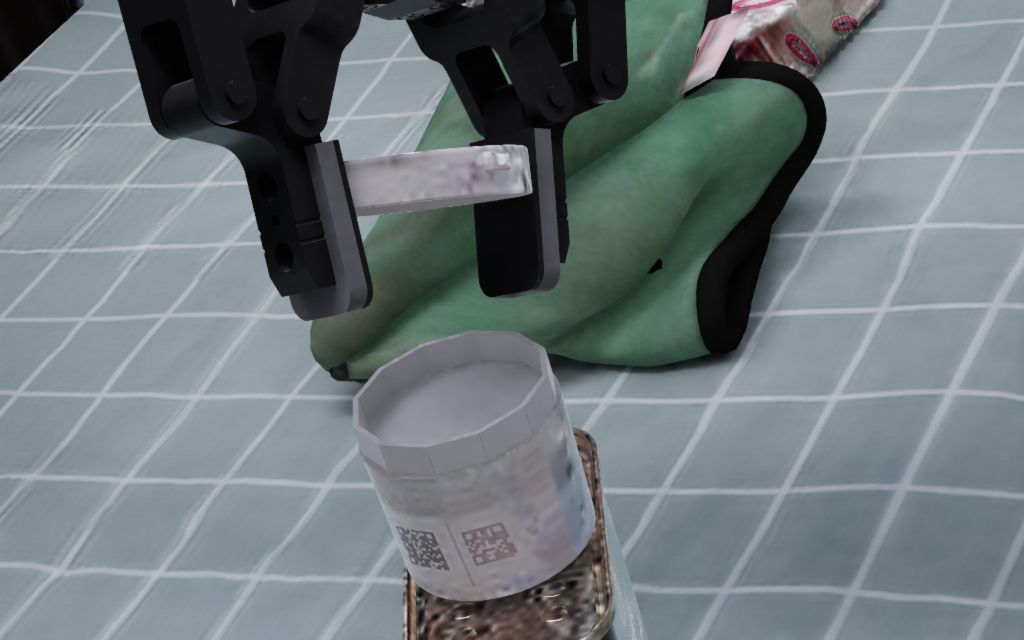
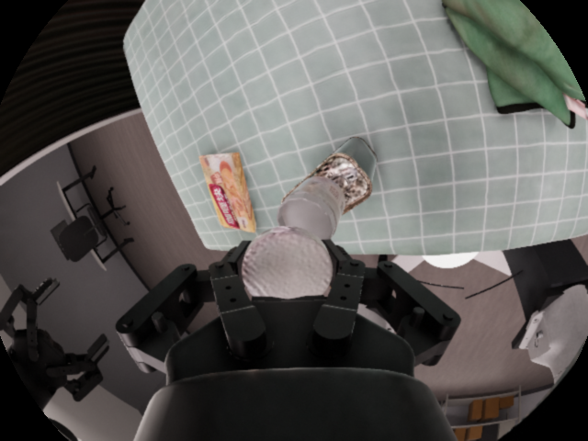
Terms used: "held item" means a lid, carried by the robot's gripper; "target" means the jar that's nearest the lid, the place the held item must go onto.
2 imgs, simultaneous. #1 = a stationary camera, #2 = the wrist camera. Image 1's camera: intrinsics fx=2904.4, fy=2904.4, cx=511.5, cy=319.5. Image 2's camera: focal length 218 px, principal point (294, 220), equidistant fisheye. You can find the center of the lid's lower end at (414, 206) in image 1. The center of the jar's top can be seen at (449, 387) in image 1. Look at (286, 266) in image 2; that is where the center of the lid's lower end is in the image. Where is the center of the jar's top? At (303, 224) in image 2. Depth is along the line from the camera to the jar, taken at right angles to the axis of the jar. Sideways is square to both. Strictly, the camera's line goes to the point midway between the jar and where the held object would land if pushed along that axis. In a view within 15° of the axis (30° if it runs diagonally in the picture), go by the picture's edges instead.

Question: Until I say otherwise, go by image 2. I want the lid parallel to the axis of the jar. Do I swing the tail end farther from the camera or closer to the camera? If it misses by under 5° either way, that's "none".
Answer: farther
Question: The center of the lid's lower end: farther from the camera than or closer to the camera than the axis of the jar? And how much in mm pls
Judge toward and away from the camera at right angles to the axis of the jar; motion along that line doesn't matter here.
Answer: closer, 4 mm
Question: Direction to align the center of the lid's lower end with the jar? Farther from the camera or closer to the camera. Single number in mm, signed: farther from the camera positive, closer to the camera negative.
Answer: 4
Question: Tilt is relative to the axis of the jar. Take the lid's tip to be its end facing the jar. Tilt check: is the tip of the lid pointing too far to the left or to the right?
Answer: left
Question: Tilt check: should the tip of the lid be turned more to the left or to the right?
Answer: right
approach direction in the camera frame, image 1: [0.27, 0.83, 0.49]
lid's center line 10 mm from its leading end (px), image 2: (287, 274)
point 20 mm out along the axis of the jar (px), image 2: (293, 240)
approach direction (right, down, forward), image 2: [0.41, -0.53, 0.74]
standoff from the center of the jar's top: 45 mm
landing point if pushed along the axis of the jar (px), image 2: (312, 226)
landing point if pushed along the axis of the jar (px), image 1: (469, 370)
